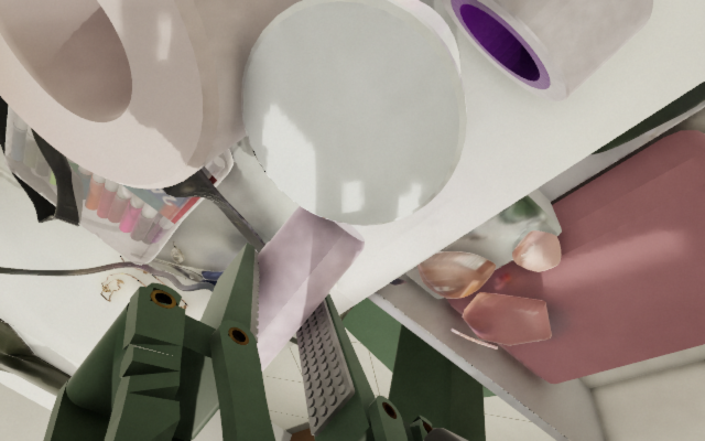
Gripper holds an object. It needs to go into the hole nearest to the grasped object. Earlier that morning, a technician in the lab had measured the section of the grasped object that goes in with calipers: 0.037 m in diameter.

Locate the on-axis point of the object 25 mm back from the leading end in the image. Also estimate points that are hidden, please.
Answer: (305, 259)
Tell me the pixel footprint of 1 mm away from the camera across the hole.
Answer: 0.8
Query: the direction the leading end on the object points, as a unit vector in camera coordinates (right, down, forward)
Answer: [0.64, -0.76, -0.10]
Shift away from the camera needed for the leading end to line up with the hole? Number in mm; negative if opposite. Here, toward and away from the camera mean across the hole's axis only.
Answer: -2
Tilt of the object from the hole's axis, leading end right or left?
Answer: Left
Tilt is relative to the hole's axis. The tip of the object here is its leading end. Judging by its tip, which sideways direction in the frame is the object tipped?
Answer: Left
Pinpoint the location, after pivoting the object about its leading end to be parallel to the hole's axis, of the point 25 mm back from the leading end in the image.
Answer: (307, 253)
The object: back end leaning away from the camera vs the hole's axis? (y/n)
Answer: No
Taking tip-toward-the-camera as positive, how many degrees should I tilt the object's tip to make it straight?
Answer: 16 degrees
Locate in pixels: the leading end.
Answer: (338, 219)
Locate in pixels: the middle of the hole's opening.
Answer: (498, 44)
